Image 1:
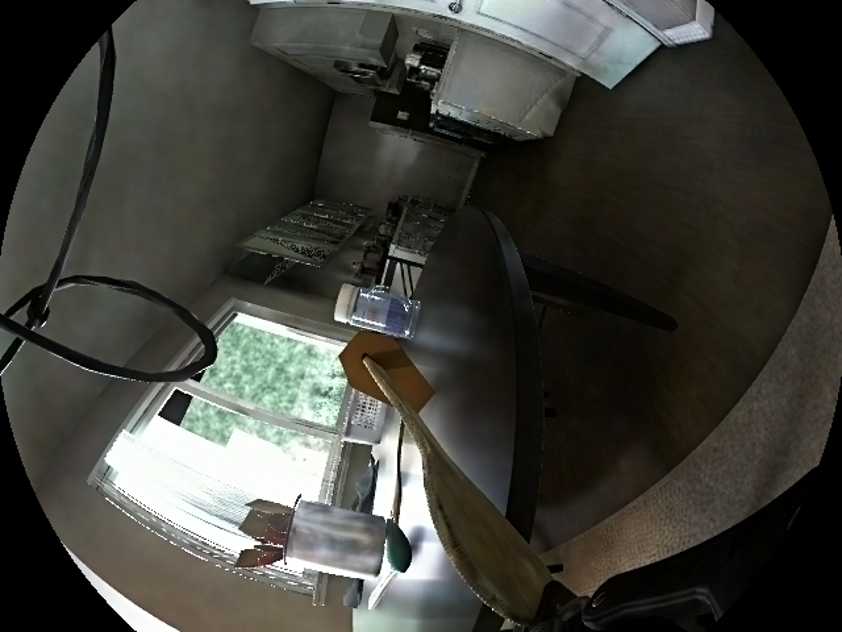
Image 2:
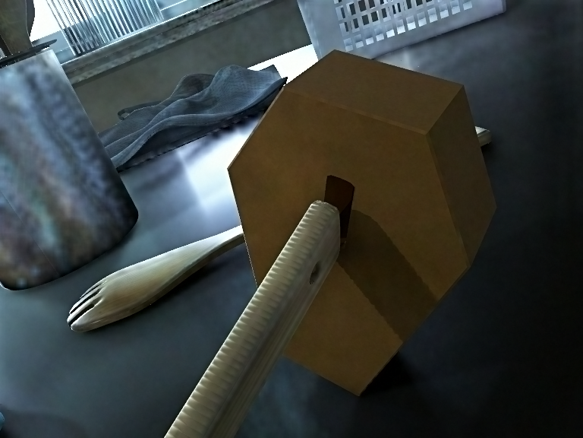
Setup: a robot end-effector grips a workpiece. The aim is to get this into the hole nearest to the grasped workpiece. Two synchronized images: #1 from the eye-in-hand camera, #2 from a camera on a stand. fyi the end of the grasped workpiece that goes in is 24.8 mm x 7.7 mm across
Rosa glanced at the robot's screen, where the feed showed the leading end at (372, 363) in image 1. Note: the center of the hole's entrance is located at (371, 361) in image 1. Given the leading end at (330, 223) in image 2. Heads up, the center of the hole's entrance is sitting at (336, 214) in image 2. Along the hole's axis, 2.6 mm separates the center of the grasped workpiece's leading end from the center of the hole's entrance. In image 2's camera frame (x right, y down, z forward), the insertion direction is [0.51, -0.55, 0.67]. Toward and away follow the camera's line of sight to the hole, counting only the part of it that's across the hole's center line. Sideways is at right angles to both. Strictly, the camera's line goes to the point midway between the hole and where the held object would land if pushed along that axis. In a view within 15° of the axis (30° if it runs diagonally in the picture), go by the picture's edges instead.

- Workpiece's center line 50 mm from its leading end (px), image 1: (380, 378)
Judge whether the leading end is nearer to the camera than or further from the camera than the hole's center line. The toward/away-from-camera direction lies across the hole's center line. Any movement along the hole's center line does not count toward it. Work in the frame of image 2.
Further
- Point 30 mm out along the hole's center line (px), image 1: (370, 365)
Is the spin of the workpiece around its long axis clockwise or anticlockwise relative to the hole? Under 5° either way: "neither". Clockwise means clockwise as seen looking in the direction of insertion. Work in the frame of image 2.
neither
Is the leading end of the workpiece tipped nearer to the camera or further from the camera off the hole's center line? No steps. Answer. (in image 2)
Nearer
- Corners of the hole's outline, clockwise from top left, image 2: (327, 173), (355, 183), (344, 251), (319, 240)
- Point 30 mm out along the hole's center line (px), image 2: (282, 279)
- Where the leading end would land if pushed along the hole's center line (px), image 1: (372, 363)
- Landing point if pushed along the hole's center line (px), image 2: (334, 218)
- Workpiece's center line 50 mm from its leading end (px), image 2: (233, 374)
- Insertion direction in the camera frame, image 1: [-0.14, 0.02, 0.99]
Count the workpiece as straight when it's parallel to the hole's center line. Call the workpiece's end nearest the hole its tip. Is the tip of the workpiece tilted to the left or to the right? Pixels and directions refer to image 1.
The tip is tilted to the left.
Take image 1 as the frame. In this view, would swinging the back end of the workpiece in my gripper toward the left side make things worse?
No
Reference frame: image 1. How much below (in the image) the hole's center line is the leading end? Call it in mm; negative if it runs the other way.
+1.4
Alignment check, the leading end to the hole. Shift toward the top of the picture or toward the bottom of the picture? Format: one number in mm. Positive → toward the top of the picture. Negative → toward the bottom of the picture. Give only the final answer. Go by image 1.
+1.4
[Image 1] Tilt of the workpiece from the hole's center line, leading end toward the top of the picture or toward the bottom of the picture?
Up
